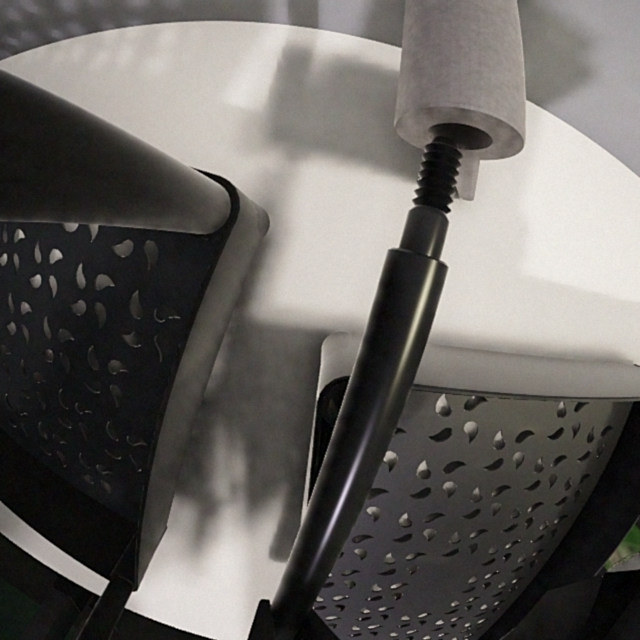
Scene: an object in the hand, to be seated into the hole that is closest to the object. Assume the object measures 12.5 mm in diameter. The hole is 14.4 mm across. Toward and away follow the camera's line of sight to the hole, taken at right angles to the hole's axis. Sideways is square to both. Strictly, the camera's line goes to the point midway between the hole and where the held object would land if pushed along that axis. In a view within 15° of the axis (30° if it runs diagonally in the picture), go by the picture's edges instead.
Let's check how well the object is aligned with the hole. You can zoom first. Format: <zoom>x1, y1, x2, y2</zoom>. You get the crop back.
<zoom>280, 10, 570, 300</zoom>
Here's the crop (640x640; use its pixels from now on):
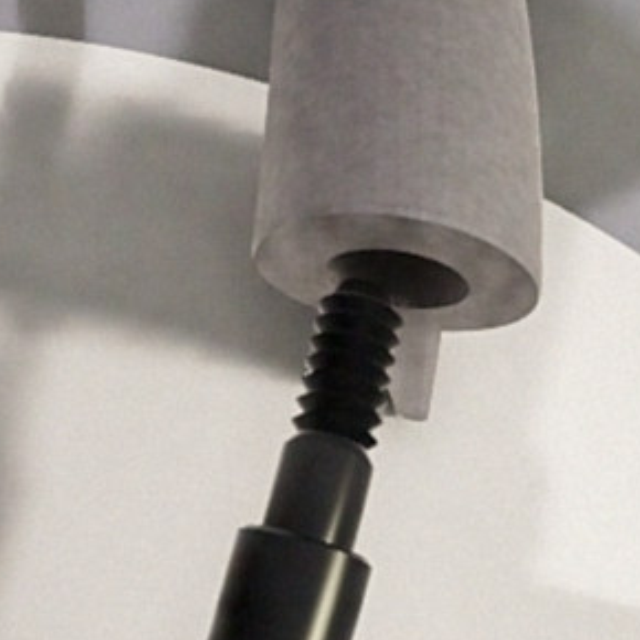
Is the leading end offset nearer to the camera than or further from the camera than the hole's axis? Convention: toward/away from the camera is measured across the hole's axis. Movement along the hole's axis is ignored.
nearer
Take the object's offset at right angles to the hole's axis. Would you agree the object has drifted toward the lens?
Yes
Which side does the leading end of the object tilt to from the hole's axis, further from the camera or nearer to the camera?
further
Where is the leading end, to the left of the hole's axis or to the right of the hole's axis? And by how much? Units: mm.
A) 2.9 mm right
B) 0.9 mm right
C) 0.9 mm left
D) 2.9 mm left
D
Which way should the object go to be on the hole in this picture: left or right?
right
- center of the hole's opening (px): [396, 281]
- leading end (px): [365, 292]
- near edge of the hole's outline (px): [400, 250]
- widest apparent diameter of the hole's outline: 148 px
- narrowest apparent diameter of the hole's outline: 56 px
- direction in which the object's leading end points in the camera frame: [0.26, -0.95, -0.16]
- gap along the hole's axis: 2.7 mm
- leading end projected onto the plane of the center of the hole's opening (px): [367, 266]
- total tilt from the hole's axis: 7°
